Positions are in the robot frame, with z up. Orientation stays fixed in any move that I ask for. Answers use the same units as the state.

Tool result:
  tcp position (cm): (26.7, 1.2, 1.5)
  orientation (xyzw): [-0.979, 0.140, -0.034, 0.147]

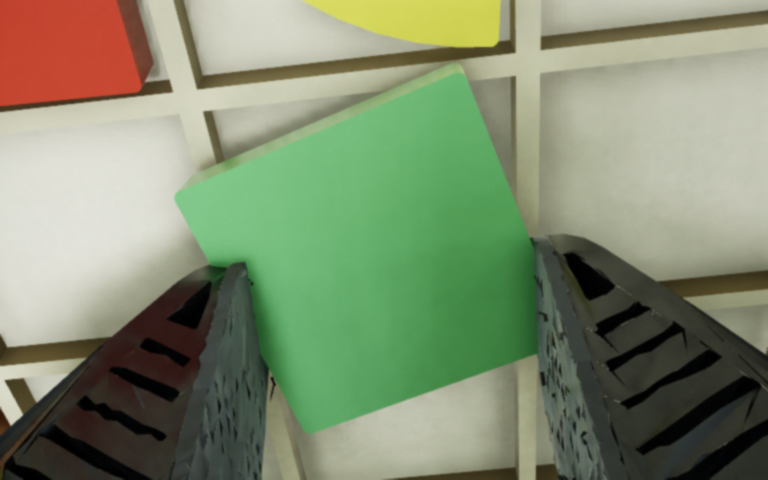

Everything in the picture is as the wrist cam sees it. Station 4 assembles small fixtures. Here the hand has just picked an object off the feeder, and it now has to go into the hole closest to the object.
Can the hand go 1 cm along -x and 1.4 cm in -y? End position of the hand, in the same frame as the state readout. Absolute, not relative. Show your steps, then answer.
Now at (26.7, 1.2, 1.5)
Move by (-1.0, -1.4, 0.0)
x: 26.7 - 1.0 = 25.7
y: 1.2 - 1.4 = -0.2
z: 1.5 + 0.0 = 1.5
Answer: (25.7, -0.2, 1.5)
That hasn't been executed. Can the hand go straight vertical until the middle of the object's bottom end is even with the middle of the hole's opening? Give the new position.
(26.7, 1.2, 1.0)
